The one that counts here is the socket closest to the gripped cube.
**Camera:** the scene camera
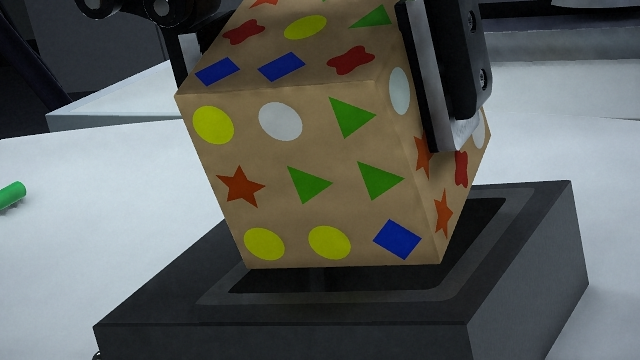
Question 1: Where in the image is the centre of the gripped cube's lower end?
[373, 203]
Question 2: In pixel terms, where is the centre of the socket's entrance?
[371, 243]
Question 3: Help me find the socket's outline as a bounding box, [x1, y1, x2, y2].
[224, 196, 510, 293]
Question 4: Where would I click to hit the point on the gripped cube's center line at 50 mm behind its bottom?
[312, 43]
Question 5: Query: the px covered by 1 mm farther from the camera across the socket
1.3
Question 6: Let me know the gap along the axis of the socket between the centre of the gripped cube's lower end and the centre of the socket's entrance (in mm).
11 mm
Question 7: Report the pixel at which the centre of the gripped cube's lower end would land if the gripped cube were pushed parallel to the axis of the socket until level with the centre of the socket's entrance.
[381, 240]
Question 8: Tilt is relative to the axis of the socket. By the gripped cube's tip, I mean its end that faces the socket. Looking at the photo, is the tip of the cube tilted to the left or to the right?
To the right.
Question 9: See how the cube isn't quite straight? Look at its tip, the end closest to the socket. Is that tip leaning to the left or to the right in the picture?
Right
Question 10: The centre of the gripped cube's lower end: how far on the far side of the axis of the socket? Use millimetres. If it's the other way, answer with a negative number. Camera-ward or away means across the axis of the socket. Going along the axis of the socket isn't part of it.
1
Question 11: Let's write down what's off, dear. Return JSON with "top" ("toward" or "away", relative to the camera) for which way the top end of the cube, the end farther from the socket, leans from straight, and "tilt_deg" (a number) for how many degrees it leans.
{"top": "toward", "tilt_deg": 14.8}
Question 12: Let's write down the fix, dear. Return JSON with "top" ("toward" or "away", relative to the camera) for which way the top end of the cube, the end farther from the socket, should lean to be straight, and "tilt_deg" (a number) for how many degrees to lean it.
{"top": "away", "tilt_deg": 14.8}
